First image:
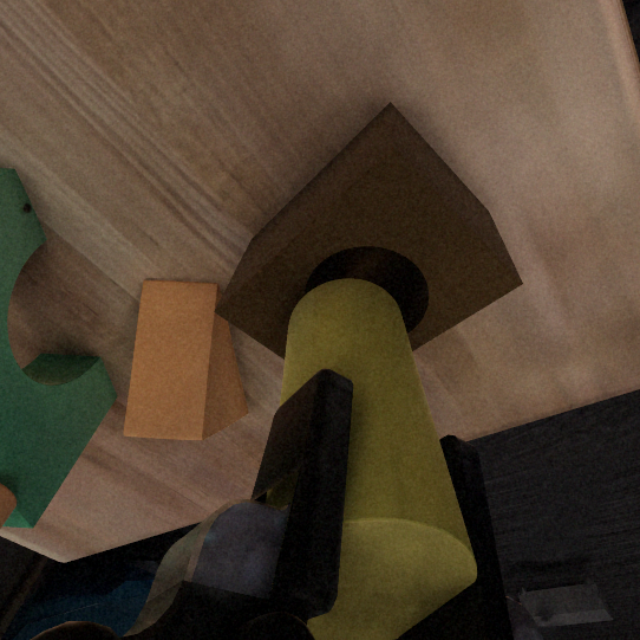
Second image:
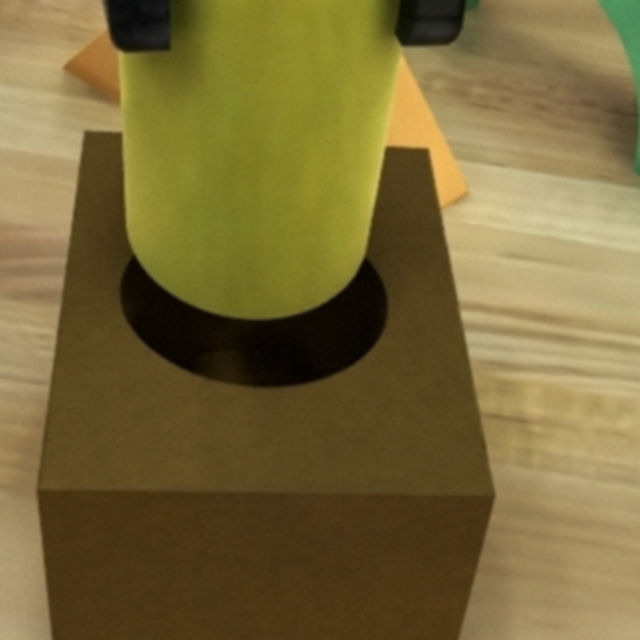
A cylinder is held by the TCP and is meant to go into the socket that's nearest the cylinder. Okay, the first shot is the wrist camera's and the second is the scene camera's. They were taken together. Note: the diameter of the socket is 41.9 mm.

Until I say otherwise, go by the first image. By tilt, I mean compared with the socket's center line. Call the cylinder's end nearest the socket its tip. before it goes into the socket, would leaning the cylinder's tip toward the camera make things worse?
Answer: no
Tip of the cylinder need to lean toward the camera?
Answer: Yes
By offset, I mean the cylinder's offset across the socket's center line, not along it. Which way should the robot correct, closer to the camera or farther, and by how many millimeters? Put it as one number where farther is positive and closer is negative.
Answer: -8.7 mm
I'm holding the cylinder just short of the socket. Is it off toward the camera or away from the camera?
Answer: It's off away from the camera.
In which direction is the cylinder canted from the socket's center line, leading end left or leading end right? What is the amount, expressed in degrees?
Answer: Left, 7 degrees
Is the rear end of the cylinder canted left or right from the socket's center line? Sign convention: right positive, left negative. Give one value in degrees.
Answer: 7
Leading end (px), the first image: (345, 328)
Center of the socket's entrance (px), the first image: (366, 299)
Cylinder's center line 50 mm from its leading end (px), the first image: (356, 458)
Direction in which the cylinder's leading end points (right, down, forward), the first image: [-0.06, -0.43, 0.90]
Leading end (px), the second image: (249, 224)
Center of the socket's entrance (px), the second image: (256, 294)
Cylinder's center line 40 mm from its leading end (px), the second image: (267, 17)
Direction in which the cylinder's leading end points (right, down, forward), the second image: [-0.14, 0.55, 0.82]
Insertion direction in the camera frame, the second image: [-0.11, 0.70, 0.70]
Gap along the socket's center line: 5.3 mm
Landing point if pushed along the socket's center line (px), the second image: (247, 251)
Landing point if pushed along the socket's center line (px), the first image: (346, 317)
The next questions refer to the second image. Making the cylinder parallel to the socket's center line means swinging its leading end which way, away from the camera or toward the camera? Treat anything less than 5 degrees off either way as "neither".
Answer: Toward
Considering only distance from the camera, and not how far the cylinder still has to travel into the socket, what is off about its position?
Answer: It is too far from the camera
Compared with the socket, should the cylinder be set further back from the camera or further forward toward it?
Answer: Further forward
